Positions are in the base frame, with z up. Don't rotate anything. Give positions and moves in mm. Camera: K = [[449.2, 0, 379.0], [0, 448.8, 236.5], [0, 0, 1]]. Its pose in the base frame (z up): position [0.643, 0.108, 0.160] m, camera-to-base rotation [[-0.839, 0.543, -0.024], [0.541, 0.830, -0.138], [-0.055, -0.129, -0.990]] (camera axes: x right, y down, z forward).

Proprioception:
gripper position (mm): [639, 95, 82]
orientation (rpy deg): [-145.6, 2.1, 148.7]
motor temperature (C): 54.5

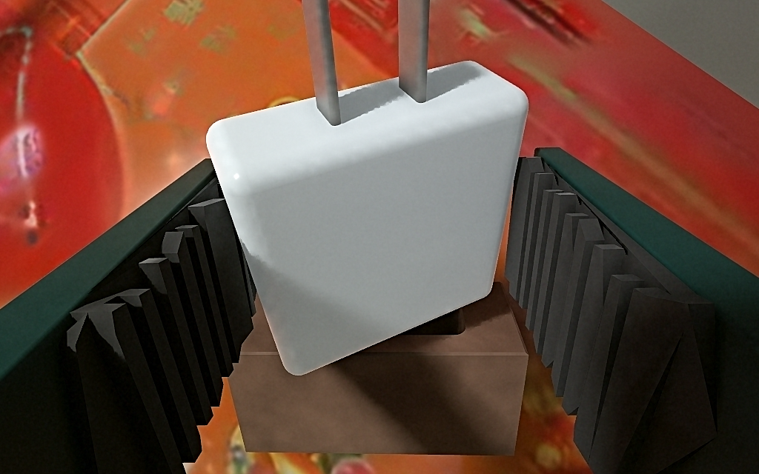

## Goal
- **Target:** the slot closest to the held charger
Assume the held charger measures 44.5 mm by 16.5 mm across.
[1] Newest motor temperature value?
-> 54.5 C

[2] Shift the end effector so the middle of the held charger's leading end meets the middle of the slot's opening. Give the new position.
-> [643, 94, 65]
